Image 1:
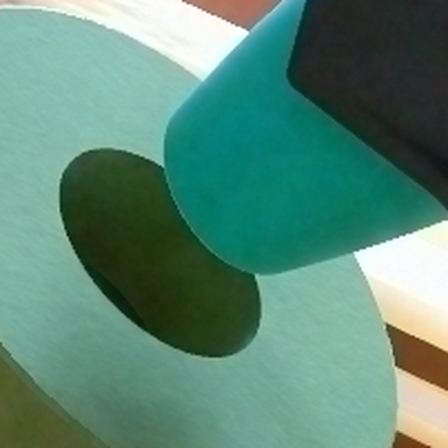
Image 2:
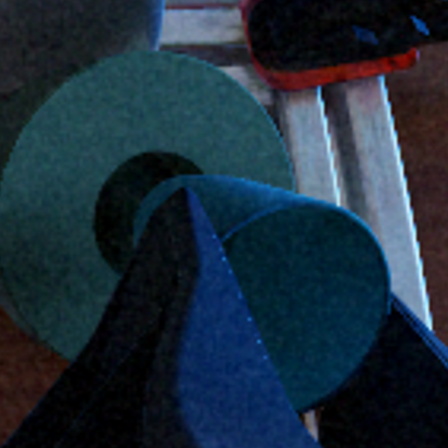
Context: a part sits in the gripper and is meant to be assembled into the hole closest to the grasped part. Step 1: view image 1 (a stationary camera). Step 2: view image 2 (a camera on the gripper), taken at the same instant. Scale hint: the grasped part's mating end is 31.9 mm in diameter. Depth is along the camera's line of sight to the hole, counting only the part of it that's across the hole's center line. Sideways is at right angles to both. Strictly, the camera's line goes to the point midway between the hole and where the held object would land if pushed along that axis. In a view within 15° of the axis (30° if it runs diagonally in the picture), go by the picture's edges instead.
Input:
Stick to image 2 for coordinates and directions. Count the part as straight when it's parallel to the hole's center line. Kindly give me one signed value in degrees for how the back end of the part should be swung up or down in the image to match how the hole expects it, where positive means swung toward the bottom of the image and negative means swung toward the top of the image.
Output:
-10°

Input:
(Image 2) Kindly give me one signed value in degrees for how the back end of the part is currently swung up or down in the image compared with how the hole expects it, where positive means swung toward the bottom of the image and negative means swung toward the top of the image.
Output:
+10°

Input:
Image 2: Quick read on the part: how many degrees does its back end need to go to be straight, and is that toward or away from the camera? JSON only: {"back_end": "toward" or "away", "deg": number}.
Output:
{"back_end": "away", "deg": 5}

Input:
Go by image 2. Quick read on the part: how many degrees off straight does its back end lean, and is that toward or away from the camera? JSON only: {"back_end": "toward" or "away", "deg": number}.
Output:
{"back_end": "toward", "deg": 5}

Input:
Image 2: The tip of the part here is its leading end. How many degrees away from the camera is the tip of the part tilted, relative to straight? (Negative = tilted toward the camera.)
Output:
5°
